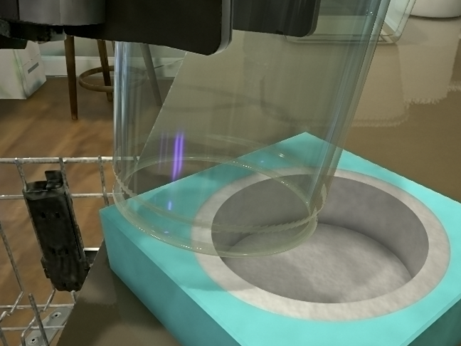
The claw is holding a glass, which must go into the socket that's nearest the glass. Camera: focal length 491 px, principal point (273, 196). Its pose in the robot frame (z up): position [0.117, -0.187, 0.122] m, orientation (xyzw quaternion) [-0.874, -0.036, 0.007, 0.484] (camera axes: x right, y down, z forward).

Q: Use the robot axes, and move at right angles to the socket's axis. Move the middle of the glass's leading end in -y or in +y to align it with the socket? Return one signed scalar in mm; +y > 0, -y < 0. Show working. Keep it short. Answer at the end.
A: Move right ≈ 32.9 mm, along [1.00, 0.06, 0.00]
Move away from the camera ≈ 1.9 mm, along [-0.06, 1.00, 0.00]
y: 32.9 × 0.06 + 1.9 × 1.0 = 3.9 mm
Final answer: +3.9
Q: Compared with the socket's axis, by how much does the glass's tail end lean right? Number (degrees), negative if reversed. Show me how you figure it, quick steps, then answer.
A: Leading end at (218, 201)
50 mm back along its center line: (246, 41)
If it were straight, that would be at (211, 41)
The difference has a component of 34.0 px right
At about 3.72 px/mm, that's 34.0 / 3.72 = 9.1 mm
Its tail end leans asin(9.1 / 50) = 10° that way, so its leading end points left
Final answer: +10
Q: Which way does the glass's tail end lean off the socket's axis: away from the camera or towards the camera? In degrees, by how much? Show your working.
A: If it were straight, the glass would be seen about 57° from end-on
It's seen about 62° from end-on
Its tail end leans 62 - 57 = 5° away from the camera, so its leading end points towards the camera
Final answer: away, 5°
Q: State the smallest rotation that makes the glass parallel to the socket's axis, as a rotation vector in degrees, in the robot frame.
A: [6, -10, 0]
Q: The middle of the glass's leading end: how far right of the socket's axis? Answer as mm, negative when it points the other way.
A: -32.9
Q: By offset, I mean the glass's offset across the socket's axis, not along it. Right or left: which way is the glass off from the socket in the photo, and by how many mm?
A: Left, 32.9 mm
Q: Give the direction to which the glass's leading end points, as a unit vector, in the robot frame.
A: [-0.18, -0.11, -0.98]
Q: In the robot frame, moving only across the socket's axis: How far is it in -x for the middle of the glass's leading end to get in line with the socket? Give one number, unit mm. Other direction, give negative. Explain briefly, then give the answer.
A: Move right ≈ 32.9 mm, along [1.00, 0.06, 0.00]
Move away from the camera ≈ 1.9 mm, along [-0.06, 1.00, 0.00]
x: 32.9 × 1.0 + 1.9 × -0.06 = 32.8 mm
Final answer: -32.8
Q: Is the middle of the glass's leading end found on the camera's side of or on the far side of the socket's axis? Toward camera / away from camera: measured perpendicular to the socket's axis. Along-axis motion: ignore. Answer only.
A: camera's side
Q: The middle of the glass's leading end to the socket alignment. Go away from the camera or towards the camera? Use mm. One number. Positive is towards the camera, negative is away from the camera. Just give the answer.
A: -1.9
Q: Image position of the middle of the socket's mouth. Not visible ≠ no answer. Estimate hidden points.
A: (318, 226)
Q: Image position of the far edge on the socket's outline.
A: (312, 174)
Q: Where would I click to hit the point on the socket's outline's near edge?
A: (328, 303)
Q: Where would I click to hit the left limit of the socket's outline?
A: (211, 224)
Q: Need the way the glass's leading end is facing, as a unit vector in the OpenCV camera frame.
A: [-0.20, 0.88, 0.44]
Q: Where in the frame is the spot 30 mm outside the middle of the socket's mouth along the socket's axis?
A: (325, 145)
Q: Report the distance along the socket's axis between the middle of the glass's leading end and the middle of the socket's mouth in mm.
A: 10.6 mm
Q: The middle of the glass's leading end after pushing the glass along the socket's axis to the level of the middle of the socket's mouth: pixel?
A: (219, 228)
